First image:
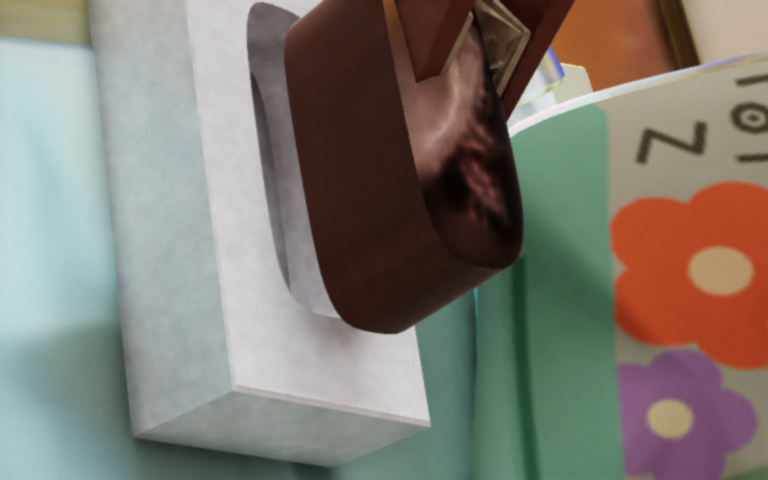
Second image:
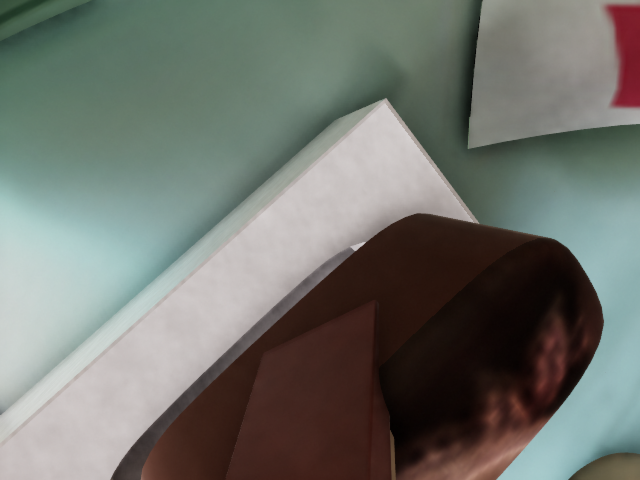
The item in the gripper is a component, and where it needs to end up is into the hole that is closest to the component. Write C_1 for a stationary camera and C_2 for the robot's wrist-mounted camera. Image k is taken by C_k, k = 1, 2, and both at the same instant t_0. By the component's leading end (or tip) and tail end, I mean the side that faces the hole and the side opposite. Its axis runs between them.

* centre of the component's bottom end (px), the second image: (318, 369)
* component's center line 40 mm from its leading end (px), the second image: (423, 463)
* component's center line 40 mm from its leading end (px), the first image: (460, 92)
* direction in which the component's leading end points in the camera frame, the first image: [-0.62, 0.42, 0.66]

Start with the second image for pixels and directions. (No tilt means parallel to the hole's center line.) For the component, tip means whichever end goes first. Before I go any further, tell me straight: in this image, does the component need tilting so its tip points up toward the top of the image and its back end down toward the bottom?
No

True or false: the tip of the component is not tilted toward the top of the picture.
False

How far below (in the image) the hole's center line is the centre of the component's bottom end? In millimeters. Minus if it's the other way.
-7
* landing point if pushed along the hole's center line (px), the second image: (301, 357)
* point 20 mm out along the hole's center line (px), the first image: (363, 122)
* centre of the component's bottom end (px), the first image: (347, 174)
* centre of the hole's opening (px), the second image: (275, 393)
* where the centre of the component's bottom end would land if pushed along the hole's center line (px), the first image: (312, 192)
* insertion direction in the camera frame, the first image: [-0.73, 0.36, 0.58]

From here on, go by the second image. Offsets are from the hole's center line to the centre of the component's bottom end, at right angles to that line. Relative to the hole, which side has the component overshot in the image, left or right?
Right

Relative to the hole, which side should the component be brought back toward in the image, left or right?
Left

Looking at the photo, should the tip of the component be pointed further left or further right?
It should be pointed further right.

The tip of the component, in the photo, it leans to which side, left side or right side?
left
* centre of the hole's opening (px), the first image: (302, 156)
